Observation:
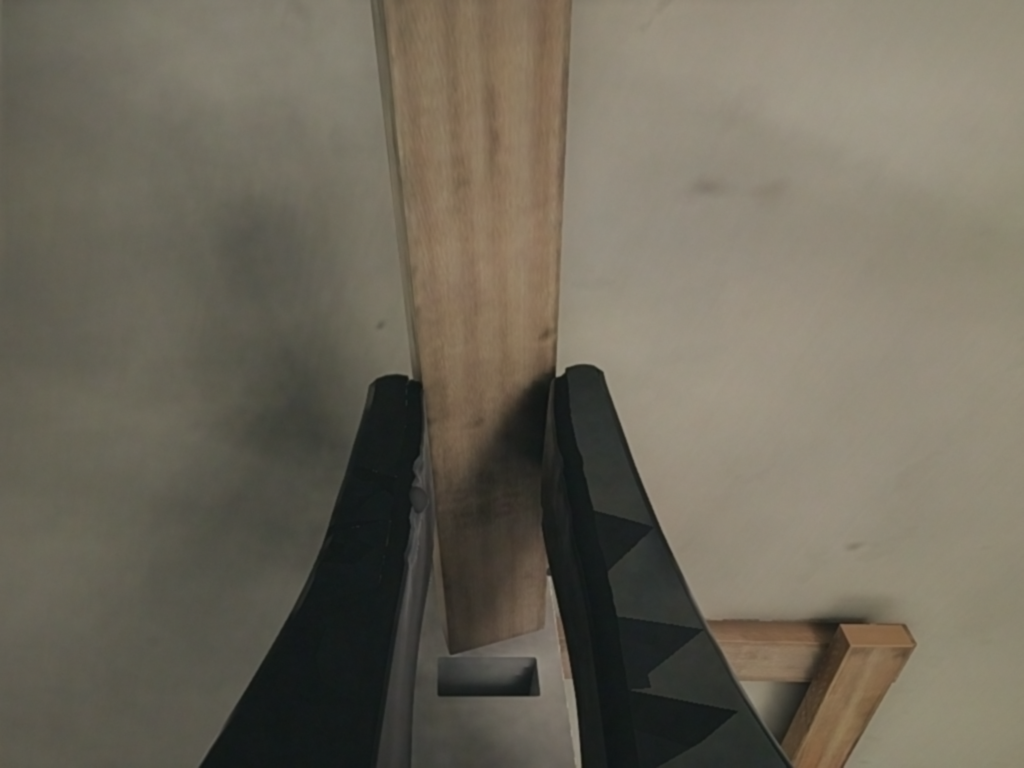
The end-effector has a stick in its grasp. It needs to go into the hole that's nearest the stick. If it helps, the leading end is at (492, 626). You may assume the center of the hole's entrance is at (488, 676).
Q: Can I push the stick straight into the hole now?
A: Not yet. Tilt the stick's back end 5° to the right and 8° away from the viewer, pivoting on its leading end. Turn it 14° clockwise, as seen from its back end. Then slide it straight in.

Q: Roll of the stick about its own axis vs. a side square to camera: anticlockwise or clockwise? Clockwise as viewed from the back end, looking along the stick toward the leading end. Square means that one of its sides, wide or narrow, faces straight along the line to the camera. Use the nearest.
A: anticlockwise

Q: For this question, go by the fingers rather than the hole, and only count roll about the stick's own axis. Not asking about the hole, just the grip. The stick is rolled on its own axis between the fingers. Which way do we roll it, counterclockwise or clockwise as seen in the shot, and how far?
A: Clockwise, 16°

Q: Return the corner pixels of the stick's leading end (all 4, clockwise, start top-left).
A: (439, 622), (532, 596), (545, 629), (450, 657)

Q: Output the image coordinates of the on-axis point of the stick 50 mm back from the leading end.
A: (486, 426)

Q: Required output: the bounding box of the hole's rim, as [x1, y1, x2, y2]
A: [437, 656, 540, 696]

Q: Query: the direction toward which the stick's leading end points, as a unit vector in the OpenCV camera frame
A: [0.00, 0.75, 0.66]

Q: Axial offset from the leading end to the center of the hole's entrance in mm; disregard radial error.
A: 14.3 mm

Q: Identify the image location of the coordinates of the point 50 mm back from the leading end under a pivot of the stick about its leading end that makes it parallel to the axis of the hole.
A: (522, 397)

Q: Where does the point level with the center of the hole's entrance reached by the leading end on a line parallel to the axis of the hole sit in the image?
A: (486, 676)

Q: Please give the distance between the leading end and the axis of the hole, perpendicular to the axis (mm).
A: 0.4 mm
